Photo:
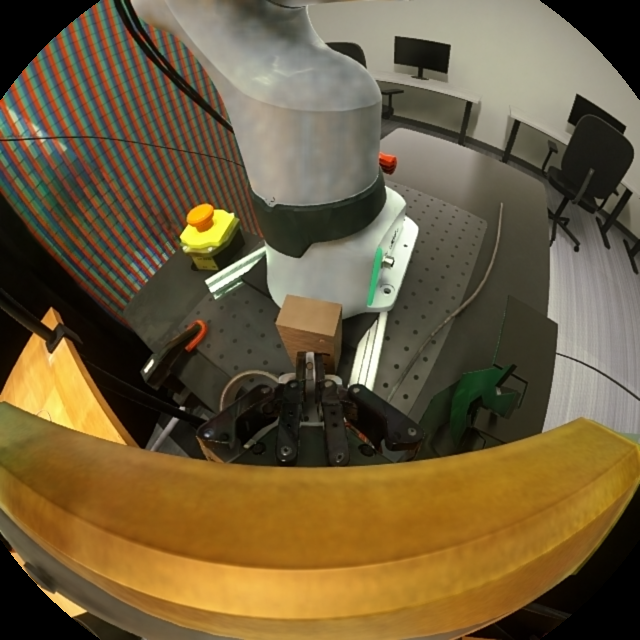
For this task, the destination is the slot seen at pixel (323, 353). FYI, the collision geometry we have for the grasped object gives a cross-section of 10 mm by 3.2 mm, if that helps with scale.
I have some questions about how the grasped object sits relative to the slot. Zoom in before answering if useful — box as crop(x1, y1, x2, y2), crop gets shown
crop(260, 310, 360, 410)
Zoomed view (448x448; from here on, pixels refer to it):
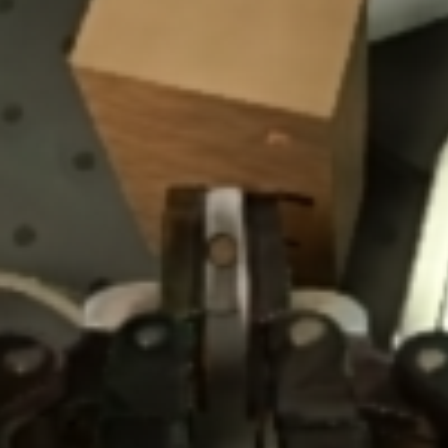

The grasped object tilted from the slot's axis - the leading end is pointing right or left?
Left

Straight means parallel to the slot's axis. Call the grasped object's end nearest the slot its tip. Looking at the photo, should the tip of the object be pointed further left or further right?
It should be pointed further right.

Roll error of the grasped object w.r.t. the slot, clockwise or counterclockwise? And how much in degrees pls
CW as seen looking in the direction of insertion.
Can't tell exactly from this view: somewhere between 20 degrees clockwise and 19 degrees counterclockwise. A closer look or another angle would help.

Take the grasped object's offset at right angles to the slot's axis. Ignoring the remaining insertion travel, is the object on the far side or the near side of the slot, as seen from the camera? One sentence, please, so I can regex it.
It is on the near side.

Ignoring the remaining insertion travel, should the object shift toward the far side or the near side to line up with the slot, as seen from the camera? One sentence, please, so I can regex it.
It should shift toward the far side.

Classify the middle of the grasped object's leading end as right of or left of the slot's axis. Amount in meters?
Left, 0.0115 m

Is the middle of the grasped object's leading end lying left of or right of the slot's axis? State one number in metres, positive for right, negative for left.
-0.0115

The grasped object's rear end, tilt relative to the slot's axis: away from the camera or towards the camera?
Away

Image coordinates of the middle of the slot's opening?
(285, 196)

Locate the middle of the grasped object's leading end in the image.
(225, 187)

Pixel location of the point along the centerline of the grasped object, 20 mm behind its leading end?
(221, 295)

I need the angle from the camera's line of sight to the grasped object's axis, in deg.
84 degrees

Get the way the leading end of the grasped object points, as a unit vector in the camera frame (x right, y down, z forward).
[0.03, -0.98, 0.22]

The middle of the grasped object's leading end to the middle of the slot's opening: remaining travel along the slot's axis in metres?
0.0072 m

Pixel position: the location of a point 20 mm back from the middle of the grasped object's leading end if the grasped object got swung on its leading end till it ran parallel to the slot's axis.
(195, 286)

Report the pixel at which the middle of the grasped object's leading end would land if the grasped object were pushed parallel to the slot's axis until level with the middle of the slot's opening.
(235, 153)
